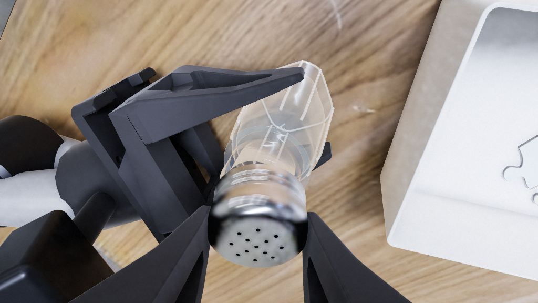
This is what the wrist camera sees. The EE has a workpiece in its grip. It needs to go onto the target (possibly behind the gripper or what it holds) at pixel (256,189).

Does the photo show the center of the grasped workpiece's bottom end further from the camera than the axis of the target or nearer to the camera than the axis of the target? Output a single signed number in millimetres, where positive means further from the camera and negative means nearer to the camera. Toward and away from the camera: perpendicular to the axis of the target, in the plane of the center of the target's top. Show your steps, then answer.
Leading end at x=259, y=197, target at x=256, y=189
Gap along the axis ≈ 5.0 mm
Pushed straight on, it lands at x=263, y=189
Its miss has a component of 1.8 px nearer to the camera
Scale that way ≈ 2.04 px/mm
Offset = 1.8 / 2.04 = 0.9 mm
Answer: -0.9

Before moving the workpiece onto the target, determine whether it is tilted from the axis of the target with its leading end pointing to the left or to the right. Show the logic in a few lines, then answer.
Leading end at x=259, y=197
20 mm back along its center line: x=256, y=243
If it were straight, that would be at x=244, y=236
The difference has a component of 14.3 px to the right
At about 3.14 px/mm, that's 14.3 / 3.14 = 4.6 mm
Its tail end leans asin(4.6 / 20) = 13° that way, so its leading end points to the left
Answer: left

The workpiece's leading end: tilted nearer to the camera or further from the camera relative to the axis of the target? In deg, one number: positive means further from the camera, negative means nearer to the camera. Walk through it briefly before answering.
Leading end at x=259, y=197
20 mm back along its center line: x=256, y=243
If it were straight, that would be at x=244, y=236
The difference has a component of 3.2 px further from the camera
At about 2.18 px/mm, that's 3.2 / 2.18 = 1.5 mm
Its tail end leans asin(1.5 / 20) = 4° that way, so its leading end points nearer to the camera
Answer: -4
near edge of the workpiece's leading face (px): x=274, y=165
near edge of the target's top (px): x=269, y=158
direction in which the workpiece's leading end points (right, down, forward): [0.03, -0.63, 0.78]
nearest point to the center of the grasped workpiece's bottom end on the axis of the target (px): x=253, y=197
